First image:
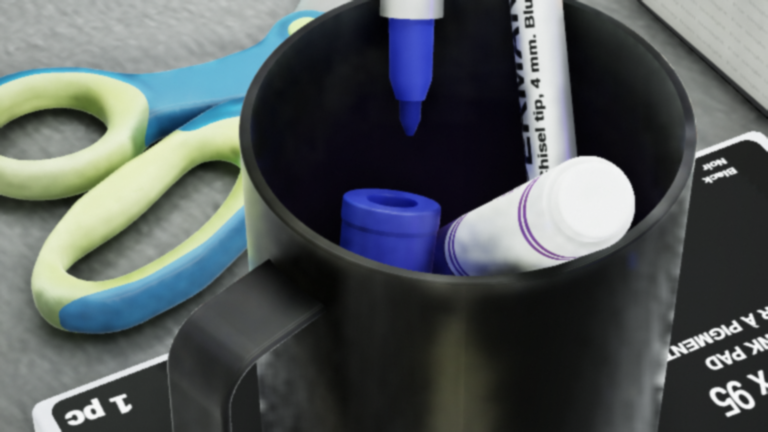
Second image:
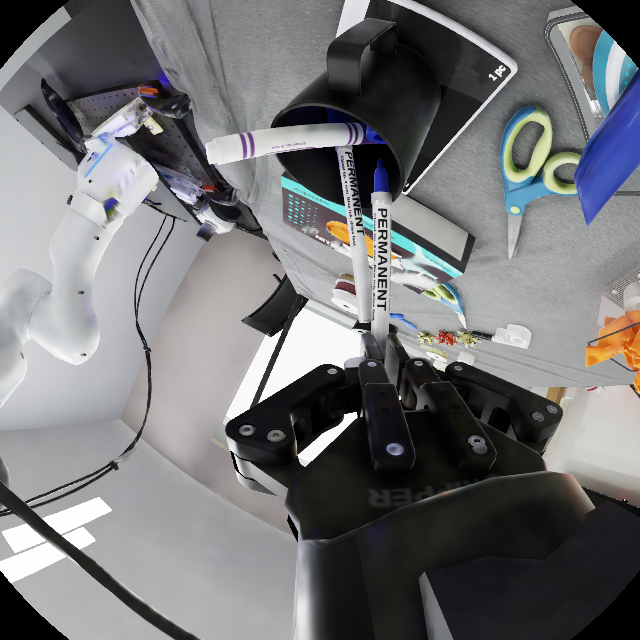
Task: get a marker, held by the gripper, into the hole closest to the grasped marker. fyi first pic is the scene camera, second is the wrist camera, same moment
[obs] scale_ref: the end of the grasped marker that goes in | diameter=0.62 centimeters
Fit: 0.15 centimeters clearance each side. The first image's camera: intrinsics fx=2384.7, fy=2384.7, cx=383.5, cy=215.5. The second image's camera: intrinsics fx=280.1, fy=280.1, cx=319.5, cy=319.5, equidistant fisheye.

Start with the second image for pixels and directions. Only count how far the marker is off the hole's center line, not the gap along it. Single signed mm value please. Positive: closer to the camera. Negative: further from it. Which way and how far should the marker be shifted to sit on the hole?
2.4
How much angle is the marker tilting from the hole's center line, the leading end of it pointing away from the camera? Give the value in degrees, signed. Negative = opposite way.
2
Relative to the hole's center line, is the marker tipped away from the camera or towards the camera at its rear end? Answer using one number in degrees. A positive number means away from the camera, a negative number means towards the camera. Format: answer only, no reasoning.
-2
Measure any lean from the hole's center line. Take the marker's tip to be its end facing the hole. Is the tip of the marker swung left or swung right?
It's swung left.
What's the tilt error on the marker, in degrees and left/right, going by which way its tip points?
6° left
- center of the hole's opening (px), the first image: x=392, y=200
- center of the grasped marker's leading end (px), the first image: x=409, y=135
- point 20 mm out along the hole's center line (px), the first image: x=403, y=99
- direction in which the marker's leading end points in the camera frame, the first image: [-0.02, 0.98, 0.19]
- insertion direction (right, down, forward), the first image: [-0.11, 0.97, 0.24]
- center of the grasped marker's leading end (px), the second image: x=380, y=158
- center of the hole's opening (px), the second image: x=381, y=138
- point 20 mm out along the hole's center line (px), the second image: x=379, y=168
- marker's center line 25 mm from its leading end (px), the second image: x=381, y=197
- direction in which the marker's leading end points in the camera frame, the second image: [0.00, -0.98, -0.19]
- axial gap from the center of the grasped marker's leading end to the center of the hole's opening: 12.9 mm
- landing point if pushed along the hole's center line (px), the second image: x=381, y=139
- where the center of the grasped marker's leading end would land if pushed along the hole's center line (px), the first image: x=402, y=200
